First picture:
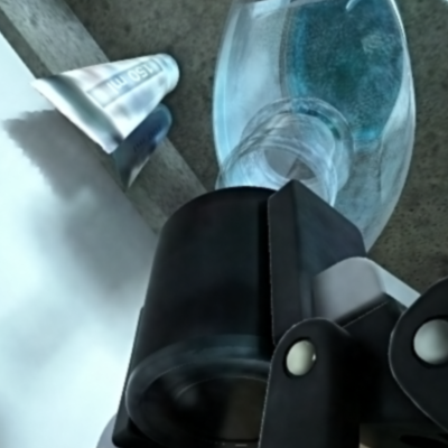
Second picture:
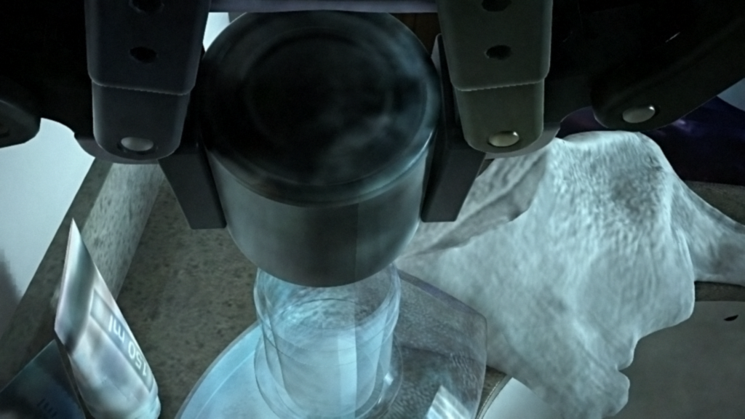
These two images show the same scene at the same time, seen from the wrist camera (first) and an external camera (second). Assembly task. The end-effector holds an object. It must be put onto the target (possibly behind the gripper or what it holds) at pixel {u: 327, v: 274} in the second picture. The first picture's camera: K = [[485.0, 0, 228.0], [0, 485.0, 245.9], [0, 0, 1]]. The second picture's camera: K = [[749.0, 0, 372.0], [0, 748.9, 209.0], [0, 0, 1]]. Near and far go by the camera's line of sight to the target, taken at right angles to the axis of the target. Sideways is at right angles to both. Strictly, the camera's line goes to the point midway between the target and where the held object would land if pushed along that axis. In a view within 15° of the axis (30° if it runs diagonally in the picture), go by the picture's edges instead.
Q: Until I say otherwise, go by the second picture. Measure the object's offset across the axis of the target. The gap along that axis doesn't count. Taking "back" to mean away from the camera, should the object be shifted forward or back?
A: back
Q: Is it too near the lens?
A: Yes
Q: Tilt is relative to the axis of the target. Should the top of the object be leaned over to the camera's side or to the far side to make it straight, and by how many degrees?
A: To the far side, 18 degrees.
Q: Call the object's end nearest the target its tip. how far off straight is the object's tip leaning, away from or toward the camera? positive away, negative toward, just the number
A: +18°
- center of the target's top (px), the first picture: [269, 202]
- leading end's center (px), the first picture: [243, 255]
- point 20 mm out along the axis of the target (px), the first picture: [253, 233]
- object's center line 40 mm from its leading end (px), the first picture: [235, 405]
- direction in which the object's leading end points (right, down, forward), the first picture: [0.06, -0.67, 0.74]
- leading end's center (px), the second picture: [323, 193]
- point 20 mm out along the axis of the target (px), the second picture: [326, 221]
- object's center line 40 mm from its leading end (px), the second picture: [319, 94]
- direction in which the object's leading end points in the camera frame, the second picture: [-0.05, 0.39, 0.92]
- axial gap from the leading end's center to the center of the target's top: 30.0 mm
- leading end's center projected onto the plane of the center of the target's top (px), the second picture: [325, 276]
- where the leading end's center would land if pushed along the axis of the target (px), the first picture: [270, 205]
